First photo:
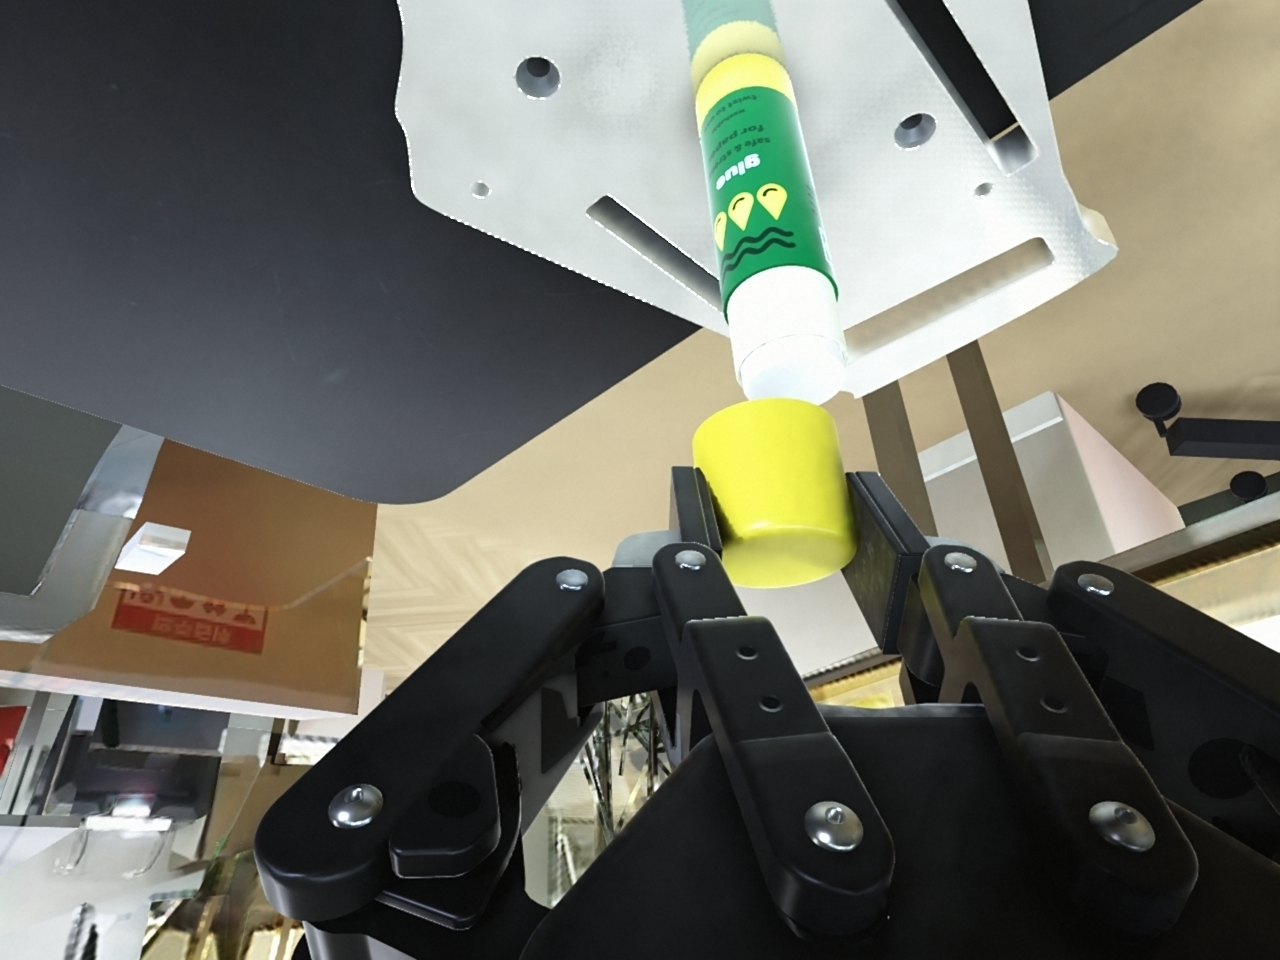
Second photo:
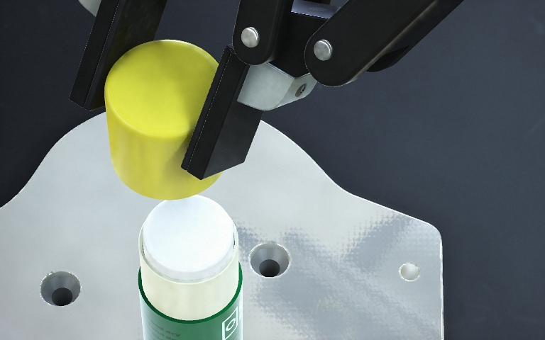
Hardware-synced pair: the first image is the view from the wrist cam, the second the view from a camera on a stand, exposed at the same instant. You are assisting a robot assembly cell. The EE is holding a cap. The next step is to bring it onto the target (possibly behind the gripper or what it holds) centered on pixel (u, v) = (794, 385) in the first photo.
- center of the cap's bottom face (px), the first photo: [763, 438]
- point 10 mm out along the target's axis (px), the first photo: [801, 420]
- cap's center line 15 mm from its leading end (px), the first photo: [771, 498]
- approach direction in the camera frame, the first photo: [-0.05, -0.87, 0.49]
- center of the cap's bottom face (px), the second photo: [169, 150]
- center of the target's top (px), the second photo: [187, 231]
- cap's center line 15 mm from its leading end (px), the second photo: [167, 118]
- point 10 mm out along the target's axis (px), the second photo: [186, 211]
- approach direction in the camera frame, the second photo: [-0.01, 0.54, 0.84]
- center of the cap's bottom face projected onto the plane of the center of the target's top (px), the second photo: [172, 190]
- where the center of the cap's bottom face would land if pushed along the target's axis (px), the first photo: [752, 366]
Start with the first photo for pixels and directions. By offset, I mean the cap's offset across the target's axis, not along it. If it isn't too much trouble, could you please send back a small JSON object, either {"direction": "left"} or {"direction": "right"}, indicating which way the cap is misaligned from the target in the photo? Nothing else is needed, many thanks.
{"direction": "left"}
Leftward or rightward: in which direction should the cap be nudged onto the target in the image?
Rightward
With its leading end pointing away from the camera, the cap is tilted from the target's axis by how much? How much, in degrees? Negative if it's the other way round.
0
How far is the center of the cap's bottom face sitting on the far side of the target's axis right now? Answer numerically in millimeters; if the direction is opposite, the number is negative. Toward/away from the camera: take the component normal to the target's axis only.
-10.4
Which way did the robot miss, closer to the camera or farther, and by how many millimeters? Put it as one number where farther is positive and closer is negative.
-10.4 mm
